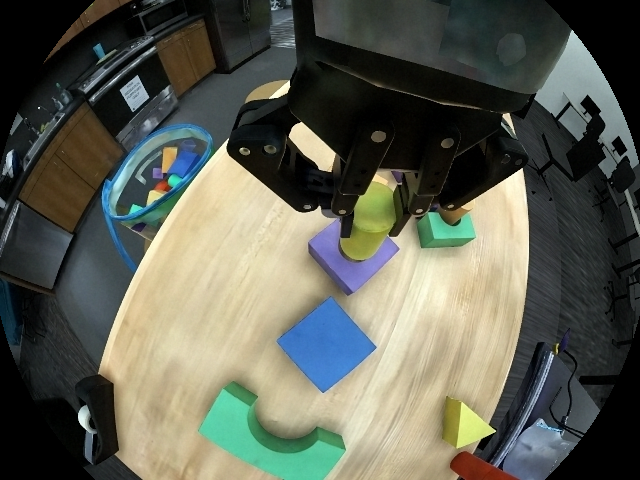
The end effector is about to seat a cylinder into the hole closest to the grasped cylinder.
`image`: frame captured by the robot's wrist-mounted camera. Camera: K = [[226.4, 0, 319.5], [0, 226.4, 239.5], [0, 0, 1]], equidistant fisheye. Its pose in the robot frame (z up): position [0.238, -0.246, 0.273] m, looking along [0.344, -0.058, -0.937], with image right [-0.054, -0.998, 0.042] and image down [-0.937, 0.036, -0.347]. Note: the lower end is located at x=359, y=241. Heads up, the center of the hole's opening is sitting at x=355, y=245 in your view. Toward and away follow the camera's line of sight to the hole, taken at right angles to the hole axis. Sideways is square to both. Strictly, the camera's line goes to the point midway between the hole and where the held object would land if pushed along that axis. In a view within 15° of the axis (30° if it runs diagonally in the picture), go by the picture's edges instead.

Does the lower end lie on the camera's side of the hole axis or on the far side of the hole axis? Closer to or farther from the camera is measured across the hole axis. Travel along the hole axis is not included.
camera's side
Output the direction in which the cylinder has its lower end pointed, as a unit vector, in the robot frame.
[0.02, -0.09, -1.00]
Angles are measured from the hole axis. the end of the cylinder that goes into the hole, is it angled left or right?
right
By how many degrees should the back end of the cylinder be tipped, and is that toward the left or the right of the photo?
3.5°, toward the right.
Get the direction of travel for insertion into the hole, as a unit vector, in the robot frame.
[0.00, 0.00, -1.00]
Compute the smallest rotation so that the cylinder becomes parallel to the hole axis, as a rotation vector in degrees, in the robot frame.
[5, 1, 0]
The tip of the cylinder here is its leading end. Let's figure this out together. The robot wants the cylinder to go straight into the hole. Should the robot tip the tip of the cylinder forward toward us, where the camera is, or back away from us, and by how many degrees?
Forward toward us, 4.2 degrees.
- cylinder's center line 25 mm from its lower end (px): x=363, y=231
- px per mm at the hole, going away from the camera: 0.8
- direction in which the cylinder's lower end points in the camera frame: [0.05, 0.32, 0.95]
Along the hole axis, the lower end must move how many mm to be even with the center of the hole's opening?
Unclear at this size: about 29 to 56 mm. A closer look would help.
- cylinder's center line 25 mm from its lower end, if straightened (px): x=365, y=231
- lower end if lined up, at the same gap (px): x=361, y=234
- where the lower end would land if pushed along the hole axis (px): x=353, y=251
